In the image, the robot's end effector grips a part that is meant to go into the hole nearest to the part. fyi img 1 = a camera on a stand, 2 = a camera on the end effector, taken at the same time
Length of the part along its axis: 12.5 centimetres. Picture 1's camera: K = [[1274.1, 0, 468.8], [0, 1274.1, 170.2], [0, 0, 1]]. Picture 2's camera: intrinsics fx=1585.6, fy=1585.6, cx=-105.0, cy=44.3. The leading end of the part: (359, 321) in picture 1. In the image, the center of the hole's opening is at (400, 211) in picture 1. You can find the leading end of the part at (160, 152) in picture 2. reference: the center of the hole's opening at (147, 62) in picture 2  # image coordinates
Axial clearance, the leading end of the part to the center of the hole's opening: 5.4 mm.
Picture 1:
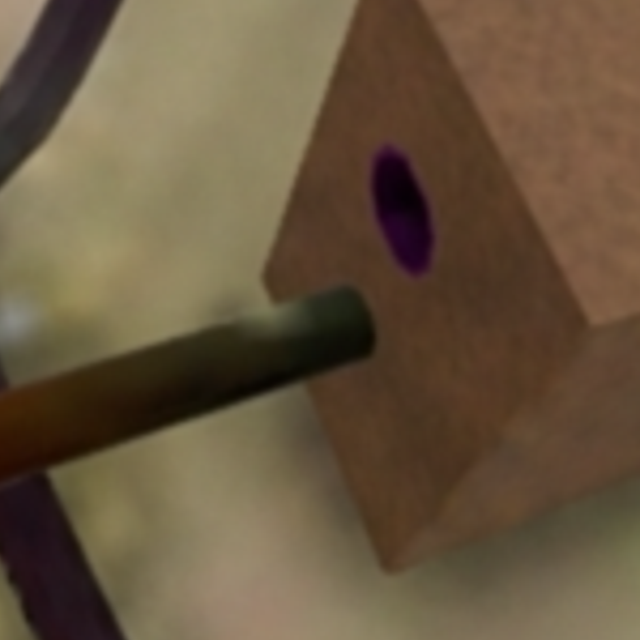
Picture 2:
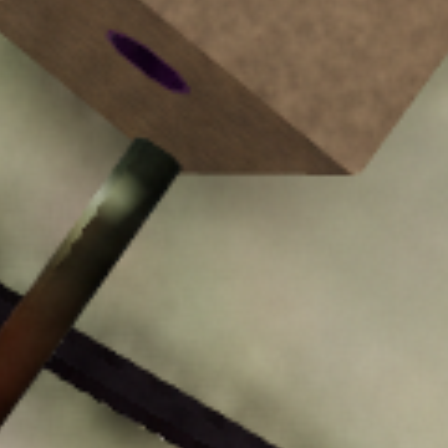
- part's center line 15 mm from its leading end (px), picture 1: (130, 388)
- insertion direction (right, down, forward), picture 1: [0.86, -0.21, 0.46]
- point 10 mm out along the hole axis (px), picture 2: (81, 149)
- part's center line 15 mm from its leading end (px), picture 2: (61, 283)
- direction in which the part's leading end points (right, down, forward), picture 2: [0.62, -0.77, 0.16]
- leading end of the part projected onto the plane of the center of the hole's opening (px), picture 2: (194, 106)
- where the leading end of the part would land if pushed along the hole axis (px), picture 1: (432, 299)
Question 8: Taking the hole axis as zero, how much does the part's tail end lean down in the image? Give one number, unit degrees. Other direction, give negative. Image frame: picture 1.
0
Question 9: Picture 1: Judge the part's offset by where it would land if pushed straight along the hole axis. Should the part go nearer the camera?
No
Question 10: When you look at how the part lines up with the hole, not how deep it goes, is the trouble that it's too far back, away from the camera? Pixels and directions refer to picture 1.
No
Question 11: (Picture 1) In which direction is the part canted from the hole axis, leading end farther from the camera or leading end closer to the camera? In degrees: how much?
0 degrees
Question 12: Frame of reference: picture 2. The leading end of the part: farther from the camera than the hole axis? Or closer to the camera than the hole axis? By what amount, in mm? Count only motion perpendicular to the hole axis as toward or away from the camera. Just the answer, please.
3 mm farther
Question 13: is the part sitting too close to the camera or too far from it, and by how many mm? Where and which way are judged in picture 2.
too far from the camera, 3 mm
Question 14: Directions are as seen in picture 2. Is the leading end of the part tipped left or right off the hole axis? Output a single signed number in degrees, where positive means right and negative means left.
0
